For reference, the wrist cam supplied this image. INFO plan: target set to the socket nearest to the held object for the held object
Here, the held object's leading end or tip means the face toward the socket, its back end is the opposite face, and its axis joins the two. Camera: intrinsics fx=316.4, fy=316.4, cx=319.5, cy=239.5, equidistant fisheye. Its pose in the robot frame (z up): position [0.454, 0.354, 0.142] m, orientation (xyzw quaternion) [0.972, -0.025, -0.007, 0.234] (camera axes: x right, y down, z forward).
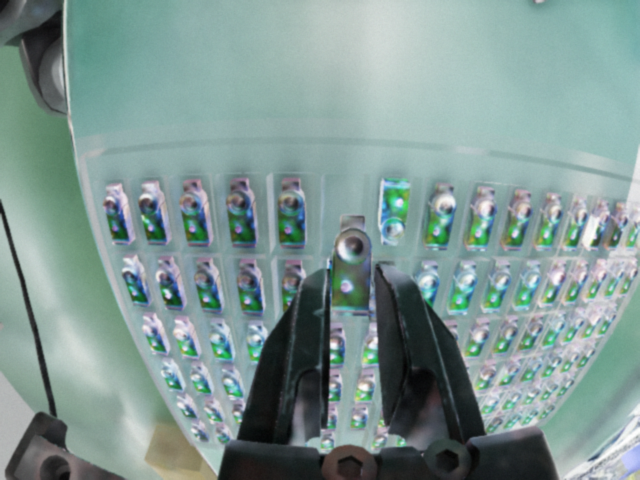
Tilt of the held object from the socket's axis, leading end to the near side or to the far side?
far side
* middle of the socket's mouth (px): [343, 217]
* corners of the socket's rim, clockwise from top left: [321, 173], [370, 174], [363, 256], [319, 255]
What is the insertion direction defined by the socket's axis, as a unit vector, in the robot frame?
[0.00, 0.00, -1.00]
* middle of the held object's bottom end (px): [350, 262]
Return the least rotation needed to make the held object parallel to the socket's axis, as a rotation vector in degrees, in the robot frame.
[21, 1, 0]
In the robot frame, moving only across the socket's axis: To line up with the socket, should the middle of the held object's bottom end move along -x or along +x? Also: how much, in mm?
+x, 0.2 mm
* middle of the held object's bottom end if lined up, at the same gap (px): [351, 262]
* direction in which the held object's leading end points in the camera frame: [0.04, -0.11, 0.99]
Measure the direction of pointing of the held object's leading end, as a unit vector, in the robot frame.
[0.02, -0.36, -0.93]
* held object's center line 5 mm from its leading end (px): [351, 265]
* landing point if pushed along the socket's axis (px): [343, 217]
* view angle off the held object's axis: 11°
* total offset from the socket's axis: 0.3 mm
